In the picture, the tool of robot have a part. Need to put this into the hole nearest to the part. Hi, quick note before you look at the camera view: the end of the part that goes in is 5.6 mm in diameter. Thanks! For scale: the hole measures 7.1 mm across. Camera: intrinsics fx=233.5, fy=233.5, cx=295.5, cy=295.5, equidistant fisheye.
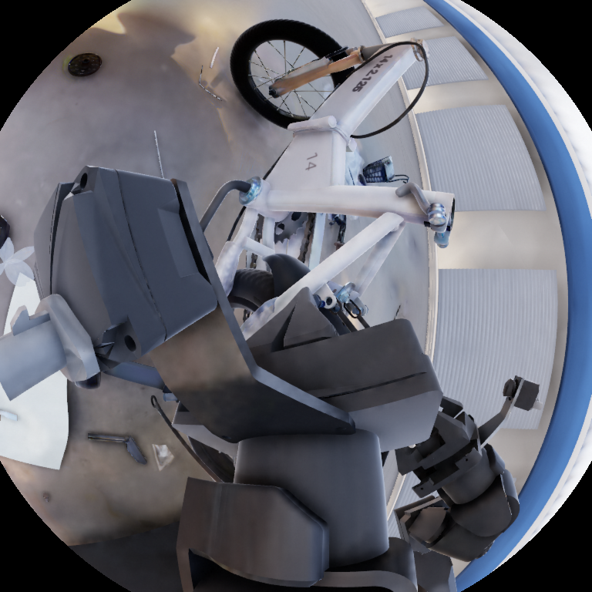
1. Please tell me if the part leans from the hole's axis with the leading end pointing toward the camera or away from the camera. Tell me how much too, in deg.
away, 11°
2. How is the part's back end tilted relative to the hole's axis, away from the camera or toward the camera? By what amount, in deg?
toward, 11°
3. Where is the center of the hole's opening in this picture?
[328, 301]
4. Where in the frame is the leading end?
[322, 304]
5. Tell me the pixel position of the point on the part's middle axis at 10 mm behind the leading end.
[317, 302]
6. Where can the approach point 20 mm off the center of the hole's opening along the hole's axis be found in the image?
[314, 297]
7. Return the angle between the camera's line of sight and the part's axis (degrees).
21°
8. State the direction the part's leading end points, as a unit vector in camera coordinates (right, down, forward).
[0.45, 0.12, 0.89]
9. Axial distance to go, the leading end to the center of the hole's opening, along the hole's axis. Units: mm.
2.9 mm
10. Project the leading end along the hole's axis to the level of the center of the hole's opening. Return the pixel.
[323, 304]
